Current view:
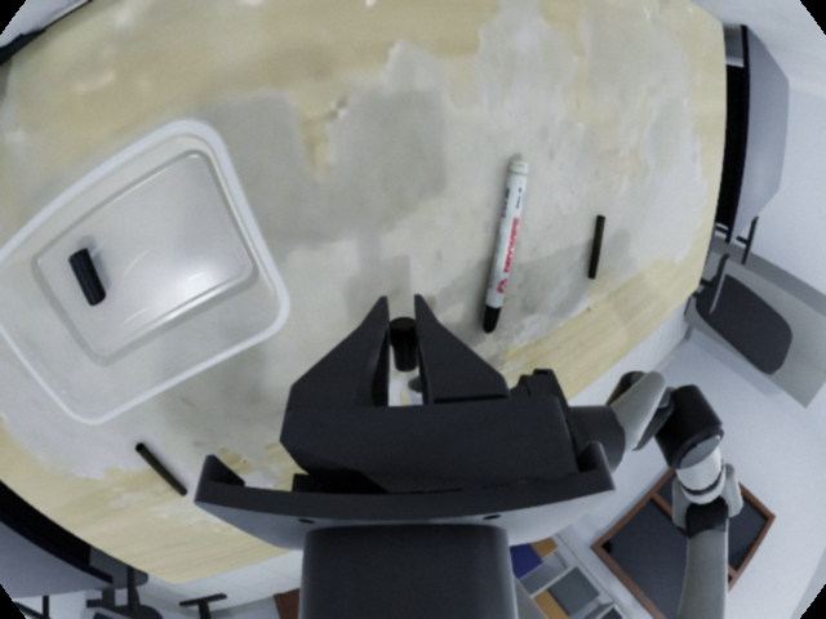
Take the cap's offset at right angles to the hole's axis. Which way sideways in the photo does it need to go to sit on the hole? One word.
right
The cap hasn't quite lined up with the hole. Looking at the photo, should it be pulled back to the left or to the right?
It should be pulled back to the right.
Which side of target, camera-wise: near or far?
Near.
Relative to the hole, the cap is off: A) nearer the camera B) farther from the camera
A
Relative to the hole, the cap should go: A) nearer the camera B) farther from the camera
B
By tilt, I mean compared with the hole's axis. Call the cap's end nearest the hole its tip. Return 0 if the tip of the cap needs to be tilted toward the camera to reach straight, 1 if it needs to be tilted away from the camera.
1
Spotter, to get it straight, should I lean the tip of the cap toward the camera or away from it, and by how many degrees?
Away from the camera, 5°
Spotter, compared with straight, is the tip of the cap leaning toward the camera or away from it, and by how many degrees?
Toward the camera, 5°
